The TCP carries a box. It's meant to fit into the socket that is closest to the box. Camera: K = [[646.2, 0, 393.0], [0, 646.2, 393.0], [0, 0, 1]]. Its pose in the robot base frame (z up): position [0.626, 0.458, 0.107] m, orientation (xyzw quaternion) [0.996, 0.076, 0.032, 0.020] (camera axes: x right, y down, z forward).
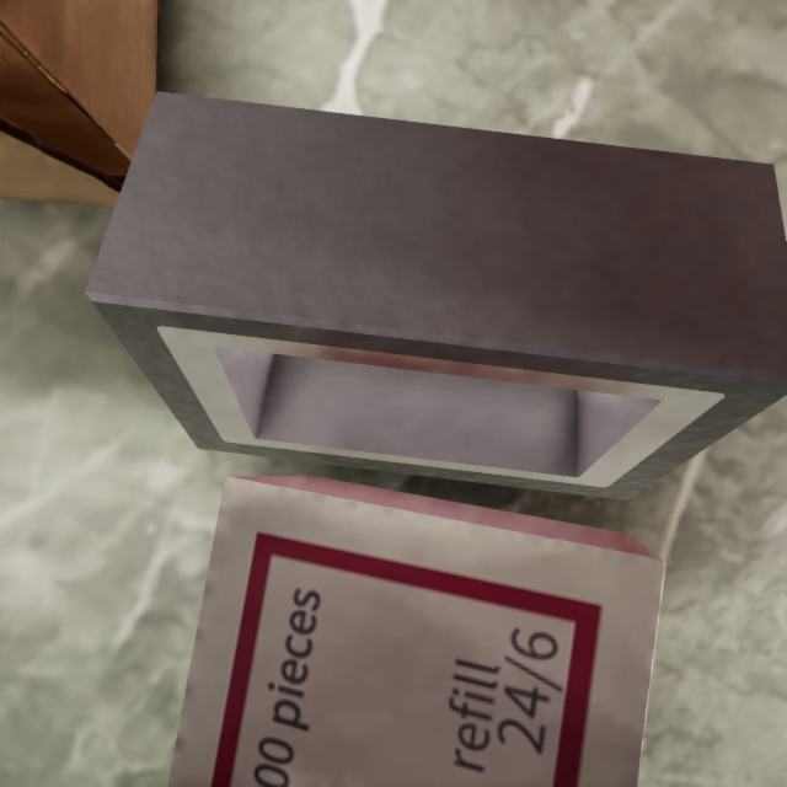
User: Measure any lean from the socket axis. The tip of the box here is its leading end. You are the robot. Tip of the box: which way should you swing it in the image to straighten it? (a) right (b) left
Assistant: b
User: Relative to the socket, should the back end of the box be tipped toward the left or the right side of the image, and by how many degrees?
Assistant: Toward the right side, 4 degrees
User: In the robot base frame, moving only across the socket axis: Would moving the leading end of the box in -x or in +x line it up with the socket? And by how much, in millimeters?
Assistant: -x, 3 mm
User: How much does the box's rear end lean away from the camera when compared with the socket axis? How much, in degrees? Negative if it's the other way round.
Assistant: 19
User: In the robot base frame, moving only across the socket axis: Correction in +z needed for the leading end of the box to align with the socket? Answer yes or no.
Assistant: Yes
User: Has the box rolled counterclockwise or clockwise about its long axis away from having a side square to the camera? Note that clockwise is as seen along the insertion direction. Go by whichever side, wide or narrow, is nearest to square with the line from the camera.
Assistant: Counterclockwise
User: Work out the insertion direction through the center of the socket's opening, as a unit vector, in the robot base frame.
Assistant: [0.00, 0.90, -0.44]
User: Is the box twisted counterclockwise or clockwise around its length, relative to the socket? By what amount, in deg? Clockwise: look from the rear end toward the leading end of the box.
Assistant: Counterclockwise, 14°
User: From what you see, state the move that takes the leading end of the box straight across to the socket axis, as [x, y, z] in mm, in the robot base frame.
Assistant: [-3.3, 0.7, 1.3]
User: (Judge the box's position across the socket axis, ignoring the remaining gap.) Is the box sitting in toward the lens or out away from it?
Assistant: out
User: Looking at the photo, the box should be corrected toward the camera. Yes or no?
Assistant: Yes
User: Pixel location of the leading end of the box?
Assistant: [447, 507]
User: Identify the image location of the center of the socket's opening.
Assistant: [425, 422]
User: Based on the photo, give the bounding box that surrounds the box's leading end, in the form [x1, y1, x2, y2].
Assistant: [223, 475, 667, 560]
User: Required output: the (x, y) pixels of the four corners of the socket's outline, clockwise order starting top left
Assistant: [212, 346], [663, 400], [578, 477], [254, 438]
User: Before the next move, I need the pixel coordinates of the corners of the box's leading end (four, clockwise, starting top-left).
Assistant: [223, 475], [313, 475], [633, 534], [667, 560]
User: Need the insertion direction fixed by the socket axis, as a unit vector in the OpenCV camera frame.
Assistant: [0.11, -0.91, 0.40]
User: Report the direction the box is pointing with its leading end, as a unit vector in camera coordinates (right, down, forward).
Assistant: [0.16, -0.98, 0.08]
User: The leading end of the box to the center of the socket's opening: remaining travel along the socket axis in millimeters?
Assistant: 8 mm
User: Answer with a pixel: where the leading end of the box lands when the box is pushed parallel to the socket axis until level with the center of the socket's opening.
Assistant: [453, 432]
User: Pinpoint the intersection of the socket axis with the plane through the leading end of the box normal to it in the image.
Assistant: [417, 499]
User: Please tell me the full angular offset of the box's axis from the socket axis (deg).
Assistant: 19°
